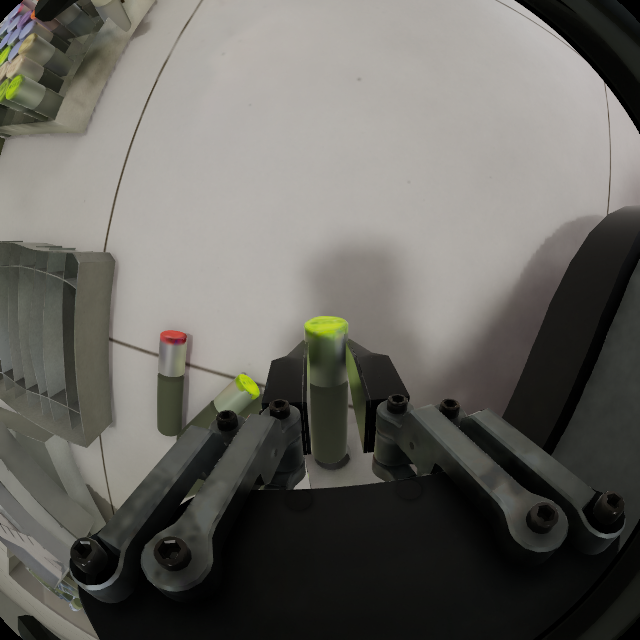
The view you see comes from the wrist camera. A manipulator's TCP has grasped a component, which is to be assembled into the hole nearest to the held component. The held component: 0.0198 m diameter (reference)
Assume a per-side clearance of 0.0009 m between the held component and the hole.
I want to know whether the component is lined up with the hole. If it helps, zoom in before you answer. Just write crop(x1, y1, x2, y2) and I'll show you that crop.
crop(250, 340, 410, 500)
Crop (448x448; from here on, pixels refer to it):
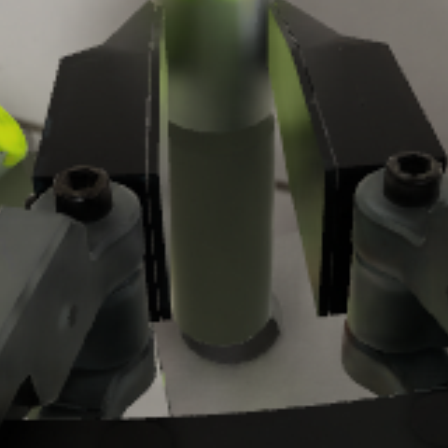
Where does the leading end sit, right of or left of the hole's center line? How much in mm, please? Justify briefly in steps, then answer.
Leading end at (222, 314), hole at (230, 317)
Gap along the axis ≈ 3.9 mm
Pushed straight in, it lands at (222, 323)
Its miss has a component of 7.5 px left
Scale that way ≈ 4.89 px/mm
Offset = 7.5 / 4.89 = 1.5 mm
Answer: left, 1.5 mm
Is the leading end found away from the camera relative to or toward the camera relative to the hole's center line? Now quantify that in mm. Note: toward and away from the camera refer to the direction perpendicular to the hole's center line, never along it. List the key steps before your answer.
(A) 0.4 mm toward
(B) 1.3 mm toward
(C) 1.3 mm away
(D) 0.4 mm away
Leading end at (222, 314), hole at (230, 317)
Gap along the axis ≈ 3.9 mm
Pushed straight in, it lands at (222, 323)
Its miss has a component of 5.3 px toward the camera
Scale that way ≈ 4.2 px/mm
Offset = 5.3 / 4.2 = 1.3 mm
Answer: B
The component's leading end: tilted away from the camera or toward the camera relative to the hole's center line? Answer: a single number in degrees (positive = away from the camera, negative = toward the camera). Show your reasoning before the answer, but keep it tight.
If it were straight, the component would be seen about 28° from end-on
It's seen about 45° from end-on
Its back end leans 45 - 28 = 17° away from the camera, so its leading end points toward the camera
Answer: -17
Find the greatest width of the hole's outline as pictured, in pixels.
106 px
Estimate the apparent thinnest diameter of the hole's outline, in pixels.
91 px
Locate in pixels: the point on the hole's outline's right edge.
(283, 315)
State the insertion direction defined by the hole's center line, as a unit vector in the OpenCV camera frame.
[0.04, 0.80, 0.60]
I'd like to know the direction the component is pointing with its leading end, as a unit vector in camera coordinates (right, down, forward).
[0.03, 0.94, 0.34]
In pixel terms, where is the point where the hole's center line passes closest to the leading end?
(229, 309)
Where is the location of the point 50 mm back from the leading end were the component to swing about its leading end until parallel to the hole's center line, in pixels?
(216, 165)
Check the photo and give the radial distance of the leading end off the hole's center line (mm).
2.0 mm
